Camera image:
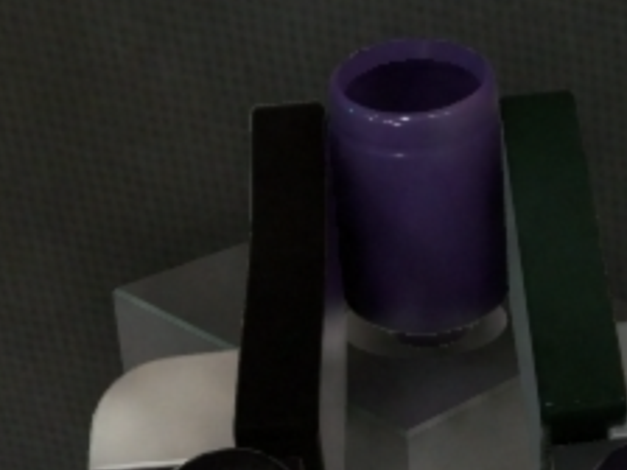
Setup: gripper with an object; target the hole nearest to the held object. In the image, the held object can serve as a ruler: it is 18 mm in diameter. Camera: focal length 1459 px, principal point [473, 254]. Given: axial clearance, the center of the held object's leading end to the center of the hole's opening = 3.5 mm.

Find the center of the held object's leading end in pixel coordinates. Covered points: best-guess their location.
[429, 321]
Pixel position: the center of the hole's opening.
[423, 321]
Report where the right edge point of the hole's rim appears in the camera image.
[506, 317]
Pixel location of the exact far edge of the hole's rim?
[422, 287]
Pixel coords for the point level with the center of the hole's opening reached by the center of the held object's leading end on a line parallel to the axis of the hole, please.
[431, 350]
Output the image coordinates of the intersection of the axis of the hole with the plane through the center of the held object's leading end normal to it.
[422, 292]
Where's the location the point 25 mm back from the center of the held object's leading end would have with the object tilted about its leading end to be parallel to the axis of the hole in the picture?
[418, 92]
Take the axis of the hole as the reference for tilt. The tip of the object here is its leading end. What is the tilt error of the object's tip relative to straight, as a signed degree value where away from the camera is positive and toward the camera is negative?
+14°
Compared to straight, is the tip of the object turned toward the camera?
No
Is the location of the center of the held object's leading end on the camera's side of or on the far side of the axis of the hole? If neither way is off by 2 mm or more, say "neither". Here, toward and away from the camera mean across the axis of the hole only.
Camera's side
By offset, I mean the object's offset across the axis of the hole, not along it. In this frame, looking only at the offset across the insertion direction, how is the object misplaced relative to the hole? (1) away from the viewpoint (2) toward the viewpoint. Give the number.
2
